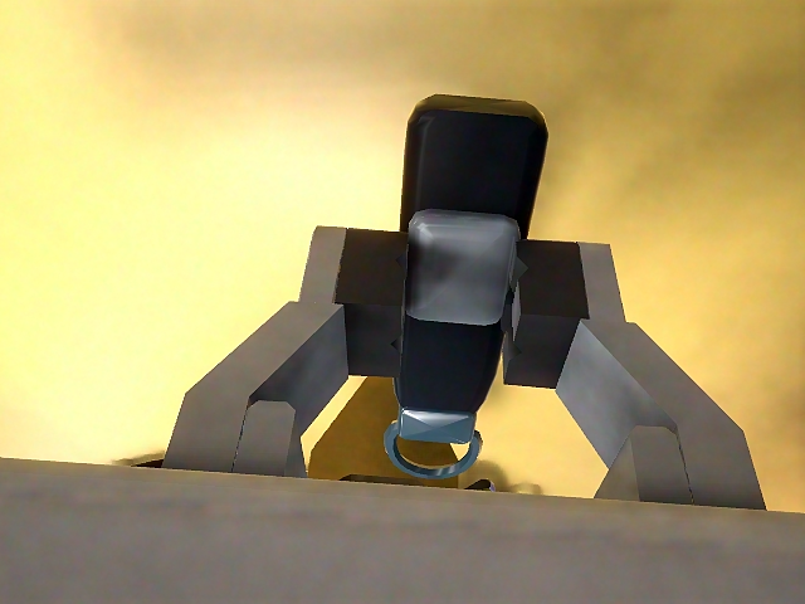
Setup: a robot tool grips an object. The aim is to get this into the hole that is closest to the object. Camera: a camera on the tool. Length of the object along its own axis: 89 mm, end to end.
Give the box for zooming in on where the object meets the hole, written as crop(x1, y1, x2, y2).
crop(240, 230, 590, 580)
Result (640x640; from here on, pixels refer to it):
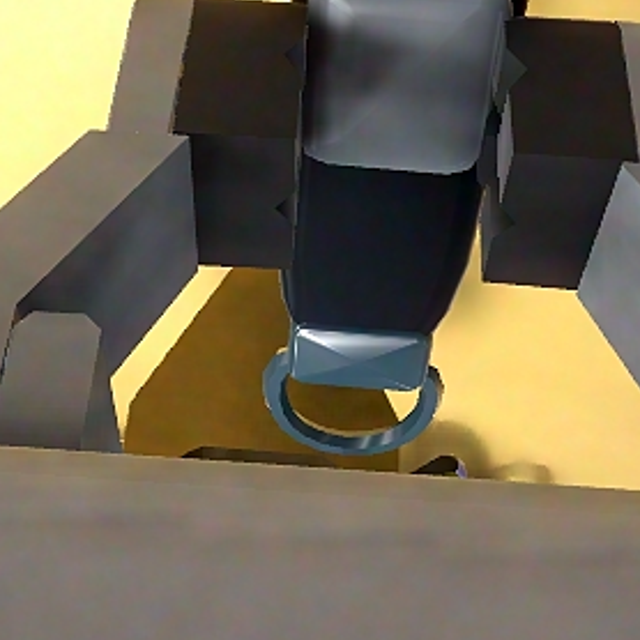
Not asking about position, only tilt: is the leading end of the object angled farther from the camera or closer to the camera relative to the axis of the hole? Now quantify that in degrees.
1 degree closer
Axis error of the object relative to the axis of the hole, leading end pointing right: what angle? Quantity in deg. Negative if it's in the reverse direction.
0
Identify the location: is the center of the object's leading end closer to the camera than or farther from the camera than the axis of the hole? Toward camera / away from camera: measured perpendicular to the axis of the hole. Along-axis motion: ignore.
Farther
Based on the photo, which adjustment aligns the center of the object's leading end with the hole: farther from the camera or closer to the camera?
Closer
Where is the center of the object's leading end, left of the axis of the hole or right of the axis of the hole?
Right
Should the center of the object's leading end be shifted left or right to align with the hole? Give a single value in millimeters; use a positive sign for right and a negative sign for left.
-10
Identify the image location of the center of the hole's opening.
[259, 478]
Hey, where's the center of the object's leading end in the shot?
[343, 449]
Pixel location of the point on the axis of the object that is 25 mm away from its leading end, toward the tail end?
[362, 320]
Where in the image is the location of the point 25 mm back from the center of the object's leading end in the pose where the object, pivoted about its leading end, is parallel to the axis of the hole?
[360, 322]
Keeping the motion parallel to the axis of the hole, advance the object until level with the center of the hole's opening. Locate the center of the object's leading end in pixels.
[340, 477]
